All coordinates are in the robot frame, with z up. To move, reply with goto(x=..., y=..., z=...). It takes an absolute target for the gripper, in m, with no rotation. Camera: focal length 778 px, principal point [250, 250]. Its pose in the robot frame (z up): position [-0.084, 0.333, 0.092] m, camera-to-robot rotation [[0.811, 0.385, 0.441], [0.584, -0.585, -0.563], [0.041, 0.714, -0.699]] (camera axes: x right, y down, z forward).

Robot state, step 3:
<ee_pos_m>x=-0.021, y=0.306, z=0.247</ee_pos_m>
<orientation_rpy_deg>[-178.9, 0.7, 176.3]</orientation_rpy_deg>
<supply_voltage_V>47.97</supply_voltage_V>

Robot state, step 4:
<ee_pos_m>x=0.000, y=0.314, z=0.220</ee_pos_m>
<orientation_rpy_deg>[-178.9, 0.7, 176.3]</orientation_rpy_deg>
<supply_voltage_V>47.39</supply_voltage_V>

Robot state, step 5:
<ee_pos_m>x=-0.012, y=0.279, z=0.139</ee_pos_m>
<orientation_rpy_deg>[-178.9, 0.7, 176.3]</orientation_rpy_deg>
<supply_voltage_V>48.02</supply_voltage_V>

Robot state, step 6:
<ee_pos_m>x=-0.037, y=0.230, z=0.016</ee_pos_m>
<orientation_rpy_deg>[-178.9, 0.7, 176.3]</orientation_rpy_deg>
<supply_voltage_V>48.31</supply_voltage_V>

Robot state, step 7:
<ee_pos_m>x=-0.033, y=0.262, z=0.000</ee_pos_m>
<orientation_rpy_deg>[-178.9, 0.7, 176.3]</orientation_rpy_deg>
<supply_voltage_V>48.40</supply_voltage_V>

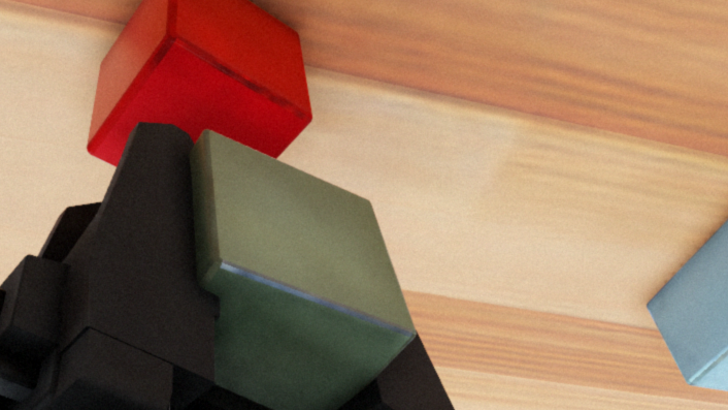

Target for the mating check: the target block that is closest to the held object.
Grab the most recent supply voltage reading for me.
48.40 V

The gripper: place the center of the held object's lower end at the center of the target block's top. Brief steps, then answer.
Now at x=-0.033, y=0.262, z=0.000
Move by x=-0.006, y=-0.004, z=-0.024
x: -0.033 - 0.006 = -0.039
y: 0.262 - 0.004 = 0.258
z: 0.000 - 0.024 = -0.024
Answer: goto(x=-0.039, y=0.258, z=-0.024)

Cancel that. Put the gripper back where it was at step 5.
goto(x=-0.012, y=0.279, z=0.139)

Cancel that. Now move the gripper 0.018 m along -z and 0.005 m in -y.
goto(x=-0.033, y=0.257, z=-0.018)
